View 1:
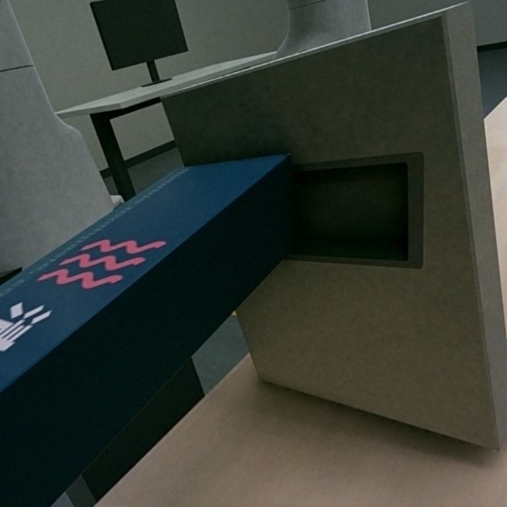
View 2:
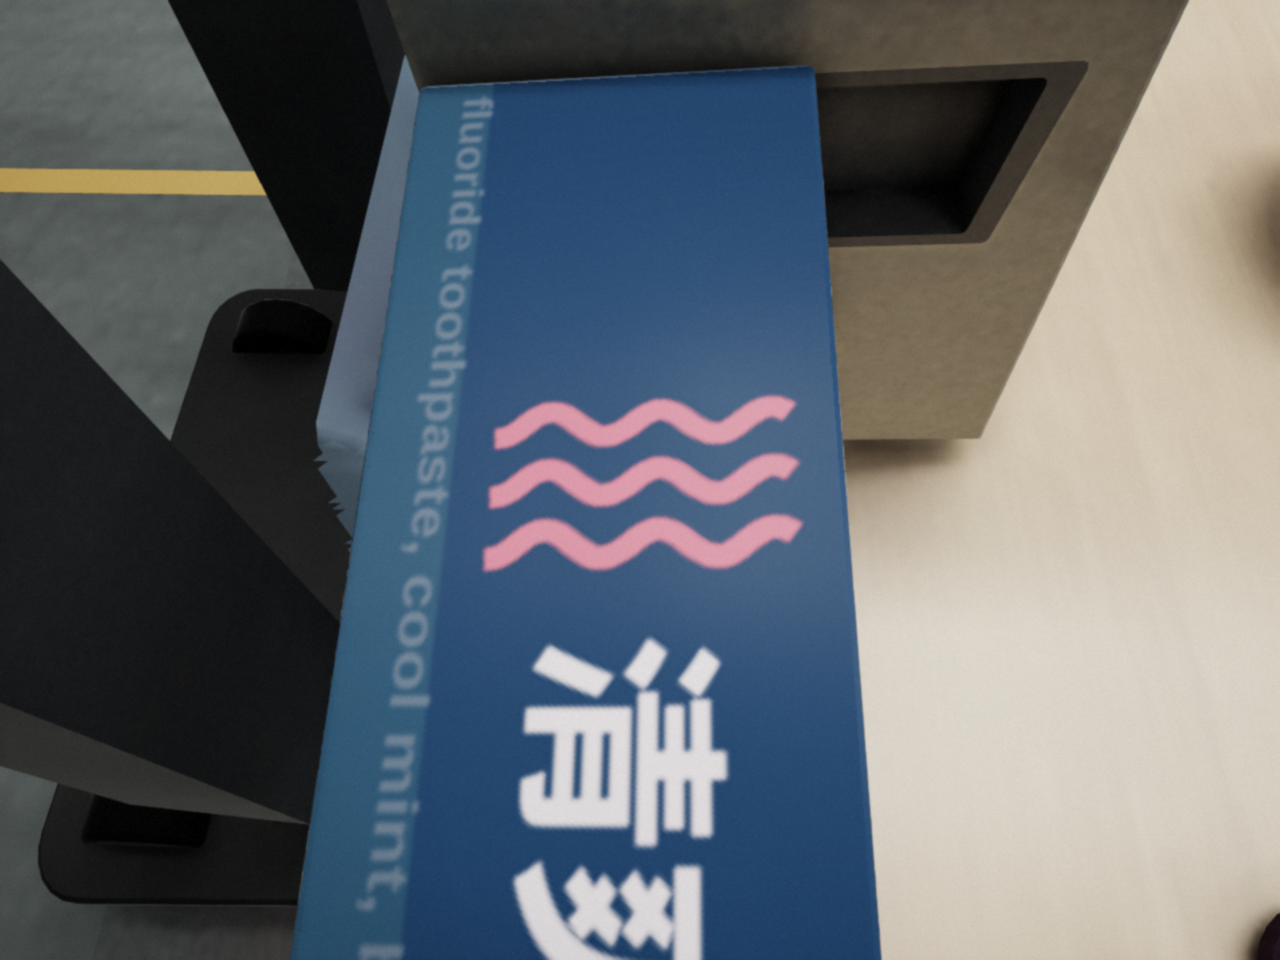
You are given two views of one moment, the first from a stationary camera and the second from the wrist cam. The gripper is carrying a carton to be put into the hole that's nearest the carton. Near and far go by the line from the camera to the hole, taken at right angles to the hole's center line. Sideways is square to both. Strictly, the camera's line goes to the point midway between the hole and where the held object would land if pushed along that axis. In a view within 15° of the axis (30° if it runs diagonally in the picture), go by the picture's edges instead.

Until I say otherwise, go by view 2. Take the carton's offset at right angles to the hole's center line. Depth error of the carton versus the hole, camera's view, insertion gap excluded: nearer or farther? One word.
nearer
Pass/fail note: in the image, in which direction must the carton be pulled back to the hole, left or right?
Right
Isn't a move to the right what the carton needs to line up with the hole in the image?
Yes
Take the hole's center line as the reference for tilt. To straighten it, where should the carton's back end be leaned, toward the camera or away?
It should be leaned toward the camera.
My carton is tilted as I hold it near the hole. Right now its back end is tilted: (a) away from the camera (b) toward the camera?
a
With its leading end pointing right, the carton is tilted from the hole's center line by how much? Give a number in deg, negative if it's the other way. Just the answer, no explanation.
-0.8
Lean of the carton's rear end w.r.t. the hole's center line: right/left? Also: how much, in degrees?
0.8 deg right
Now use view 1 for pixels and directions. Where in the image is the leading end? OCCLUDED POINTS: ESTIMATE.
(237, 199)
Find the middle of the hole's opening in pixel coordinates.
(324, 215)
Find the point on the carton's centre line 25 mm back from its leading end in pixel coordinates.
(188, 236)
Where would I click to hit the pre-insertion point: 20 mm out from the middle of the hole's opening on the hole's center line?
(287, 244)
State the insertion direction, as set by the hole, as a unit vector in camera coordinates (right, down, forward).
[0.62, -0.46, 0.64]
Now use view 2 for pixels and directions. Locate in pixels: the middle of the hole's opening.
(821, 169)
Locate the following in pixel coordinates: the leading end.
(609, 152)
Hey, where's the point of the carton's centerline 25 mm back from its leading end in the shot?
(601, 295)
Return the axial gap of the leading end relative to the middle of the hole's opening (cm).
0.3
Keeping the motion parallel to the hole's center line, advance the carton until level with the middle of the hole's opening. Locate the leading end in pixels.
(610, 136)
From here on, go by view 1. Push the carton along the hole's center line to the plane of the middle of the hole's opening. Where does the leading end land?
(243, 195)
